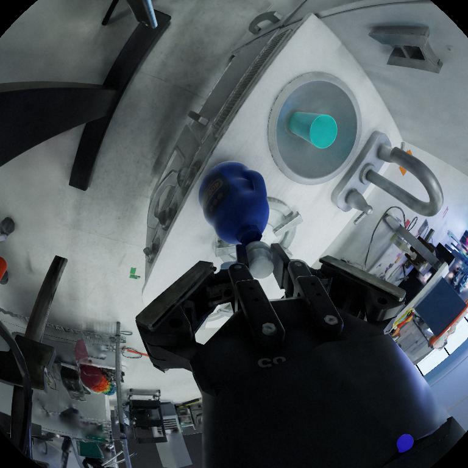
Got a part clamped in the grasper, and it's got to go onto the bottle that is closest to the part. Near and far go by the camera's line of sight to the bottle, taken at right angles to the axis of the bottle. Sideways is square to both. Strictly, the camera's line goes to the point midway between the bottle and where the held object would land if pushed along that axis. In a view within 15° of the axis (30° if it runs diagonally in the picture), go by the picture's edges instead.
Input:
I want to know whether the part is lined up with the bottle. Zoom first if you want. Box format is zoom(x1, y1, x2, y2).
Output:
zoom(200, 200, 300, 300)
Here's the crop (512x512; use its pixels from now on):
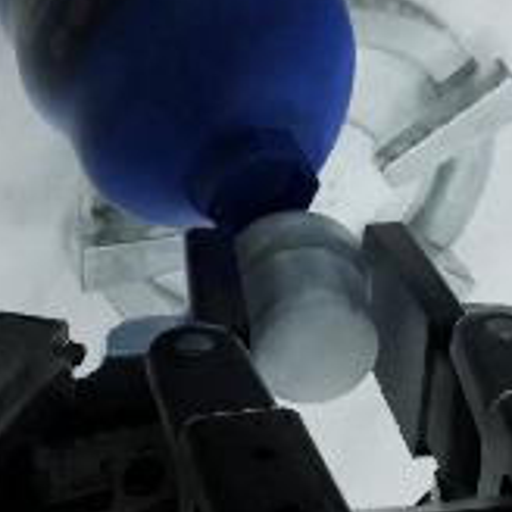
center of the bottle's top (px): (264, 198)
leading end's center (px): (291, 275)
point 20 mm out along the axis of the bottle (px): (310, 280)
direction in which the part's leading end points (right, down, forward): [-0.06, -0.40, 0.91]
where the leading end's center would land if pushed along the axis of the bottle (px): (276, 248)
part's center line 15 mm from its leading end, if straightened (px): (326, 339)

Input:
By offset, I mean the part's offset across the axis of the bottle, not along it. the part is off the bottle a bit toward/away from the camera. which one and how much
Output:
away, 11.7 mm

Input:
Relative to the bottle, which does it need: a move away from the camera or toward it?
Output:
toward

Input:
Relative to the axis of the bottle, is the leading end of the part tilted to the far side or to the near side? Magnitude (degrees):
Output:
18° to the far side

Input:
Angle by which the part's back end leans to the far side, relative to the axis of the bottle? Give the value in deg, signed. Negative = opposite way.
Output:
-18

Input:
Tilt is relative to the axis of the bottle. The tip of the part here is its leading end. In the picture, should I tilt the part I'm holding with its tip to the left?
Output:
Yes

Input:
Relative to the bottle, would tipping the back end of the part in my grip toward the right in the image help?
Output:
Yes
